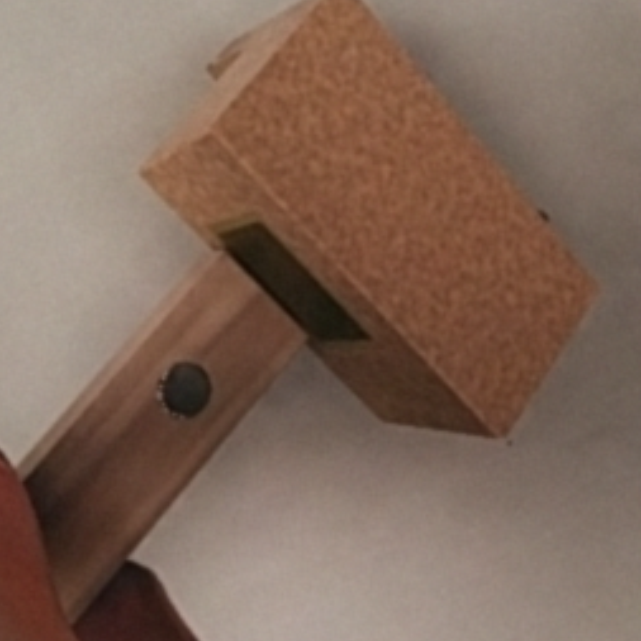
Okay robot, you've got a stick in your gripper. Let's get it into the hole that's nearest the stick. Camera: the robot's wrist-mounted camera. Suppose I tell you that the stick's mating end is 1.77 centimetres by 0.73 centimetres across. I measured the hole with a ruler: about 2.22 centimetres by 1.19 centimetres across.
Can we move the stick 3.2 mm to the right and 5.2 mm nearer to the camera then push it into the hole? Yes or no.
No. Tilt the stick's rear end 5° nearer to the camera, pivoting on its leading end. Then make that move, and push it straight in.
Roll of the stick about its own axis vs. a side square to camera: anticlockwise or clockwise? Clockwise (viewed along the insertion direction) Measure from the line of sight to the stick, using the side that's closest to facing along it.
Clockwise
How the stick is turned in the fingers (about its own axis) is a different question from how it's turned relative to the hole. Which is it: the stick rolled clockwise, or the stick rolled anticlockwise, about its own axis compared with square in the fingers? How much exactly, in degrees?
6° anticlockwise
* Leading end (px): [257, 292]
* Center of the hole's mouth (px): [293, 285]
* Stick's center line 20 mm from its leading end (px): [165, 401]
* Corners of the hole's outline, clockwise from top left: [216, 233], [260, 220], [374, 340], [321, 340]
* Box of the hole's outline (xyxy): [216, 220, 374, 340]
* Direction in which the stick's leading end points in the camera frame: [0.65, -0.74, 0.17]
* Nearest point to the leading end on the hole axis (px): [285, 295]
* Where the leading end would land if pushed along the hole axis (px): [264, 283]
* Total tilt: 5°
